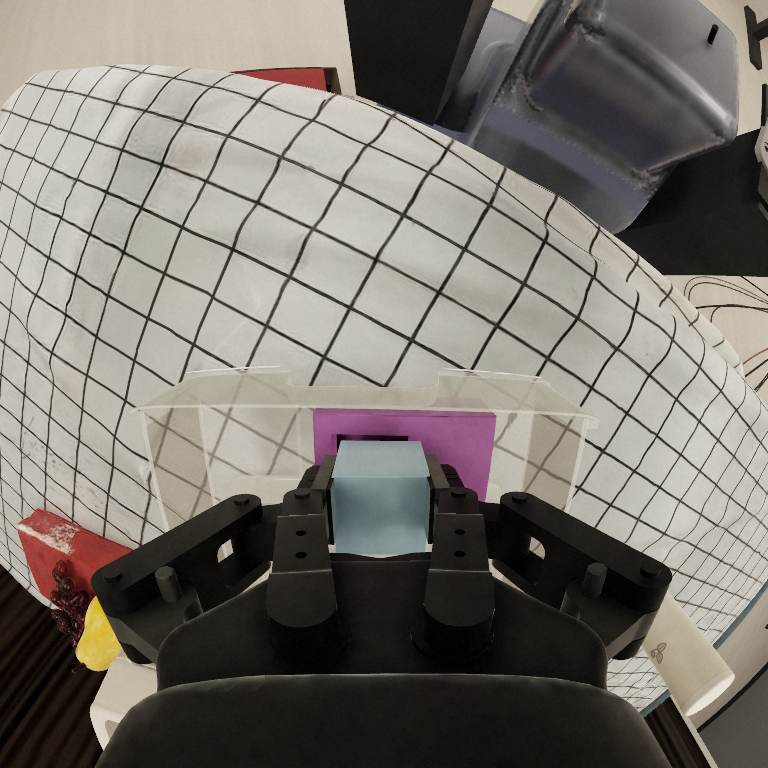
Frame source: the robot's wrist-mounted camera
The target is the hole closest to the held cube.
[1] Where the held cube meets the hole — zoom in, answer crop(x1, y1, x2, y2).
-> crop(280, 400, 470, 590)
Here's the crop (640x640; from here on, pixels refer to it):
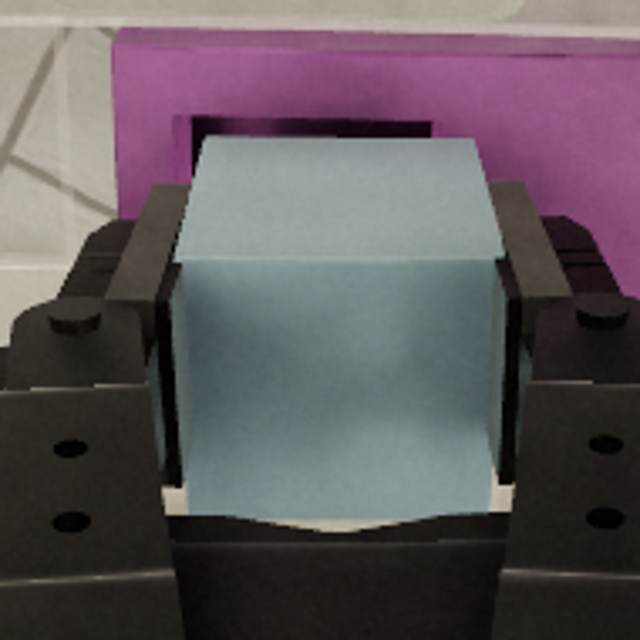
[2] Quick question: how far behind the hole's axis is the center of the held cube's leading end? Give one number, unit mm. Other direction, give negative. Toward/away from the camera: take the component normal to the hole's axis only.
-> -0.4
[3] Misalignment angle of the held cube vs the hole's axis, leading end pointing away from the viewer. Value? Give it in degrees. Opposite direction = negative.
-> 0
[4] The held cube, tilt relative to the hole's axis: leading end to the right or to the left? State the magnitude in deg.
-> 0°
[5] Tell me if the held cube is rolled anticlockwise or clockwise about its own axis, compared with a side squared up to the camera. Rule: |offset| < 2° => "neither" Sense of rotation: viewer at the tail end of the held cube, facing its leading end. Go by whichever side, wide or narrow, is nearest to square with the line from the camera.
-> neither
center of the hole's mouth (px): (307, 241)
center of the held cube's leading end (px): (338, 256)
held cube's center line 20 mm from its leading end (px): (338, 331)
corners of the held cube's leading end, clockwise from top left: (204, 134), (474, 136), (462, 365), (212, 364)
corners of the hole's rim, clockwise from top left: (171, 114), (446, 120), (433, 355), (179, 349)
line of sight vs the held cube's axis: 27°
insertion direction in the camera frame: [-0.01, -0.23, 0.97]
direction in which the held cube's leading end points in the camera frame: [-0.01, -0.22, 0.97]
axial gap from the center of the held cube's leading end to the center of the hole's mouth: 5.1 mm
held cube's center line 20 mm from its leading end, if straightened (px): (337, 332)
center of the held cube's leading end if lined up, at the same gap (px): (306, 258)
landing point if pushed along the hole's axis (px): (338, 239)
